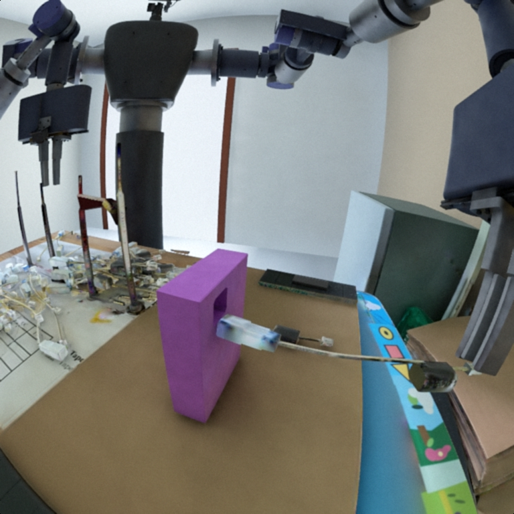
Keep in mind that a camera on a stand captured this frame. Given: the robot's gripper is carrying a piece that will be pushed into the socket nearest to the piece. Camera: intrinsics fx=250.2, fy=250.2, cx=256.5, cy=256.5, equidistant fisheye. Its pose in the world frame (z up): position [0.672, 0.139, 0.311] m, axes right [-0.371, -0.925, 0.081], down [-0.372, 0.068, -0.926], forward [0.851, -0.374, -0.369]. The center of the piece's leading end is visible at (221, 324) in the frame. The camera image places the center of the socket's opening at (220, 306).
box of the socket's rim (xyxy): [213, 285, 227, 328]
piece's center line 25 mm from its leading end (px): (269, 339)
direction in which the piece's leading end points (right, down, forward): [-0.94, -0.22, 0.26]
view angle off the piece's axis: 71 degrees
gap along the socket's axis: 1.3 mm
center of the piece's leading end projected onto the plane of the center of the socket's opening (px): (219, 323)
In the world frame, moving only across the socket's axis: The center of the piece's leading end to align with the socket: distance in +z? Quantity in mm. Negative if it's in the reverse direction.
+9.5
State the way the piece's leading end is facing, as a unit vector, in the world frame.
[0.65, 0.76, 0.03]
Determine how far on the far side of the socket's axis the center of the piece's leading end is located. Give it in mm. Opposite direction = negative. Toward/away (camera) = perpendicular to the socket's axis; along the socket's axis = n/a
+4.3
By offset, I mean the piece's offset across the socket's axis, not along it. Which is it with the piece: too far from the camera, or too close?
Too far from the camera, 4.3 mm.
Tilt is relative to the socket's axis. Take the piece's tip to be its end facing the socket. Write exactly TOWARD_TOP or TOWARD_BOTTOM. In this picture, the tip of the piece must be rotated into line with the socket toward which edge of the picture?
TOWARD_BOTTOM
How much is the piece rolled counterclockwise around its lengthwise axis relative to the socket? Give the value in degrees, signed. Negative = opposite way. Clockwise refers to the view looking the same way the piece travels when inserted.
-7
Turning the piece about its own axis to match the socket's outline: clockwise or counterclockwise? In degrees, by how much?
7 degrees counterclockwise
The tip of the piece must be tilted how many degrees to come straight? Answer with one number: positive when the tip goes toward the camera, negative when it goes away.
+2°
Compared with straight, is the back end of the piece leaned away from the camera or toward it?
Toward the camera
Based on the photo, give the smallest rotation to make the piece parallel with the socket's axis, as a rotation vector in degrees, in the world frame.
[-2, 1, 4]
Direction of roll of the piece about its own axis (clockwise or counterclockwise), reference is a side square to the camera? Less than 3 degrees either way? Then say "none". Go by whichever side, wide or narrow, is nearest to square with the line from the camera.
counterclockwise
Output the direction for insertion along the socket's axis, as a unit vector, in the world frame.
[0.60, 0.80, 0.00]
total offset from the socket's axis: 9.6 mm
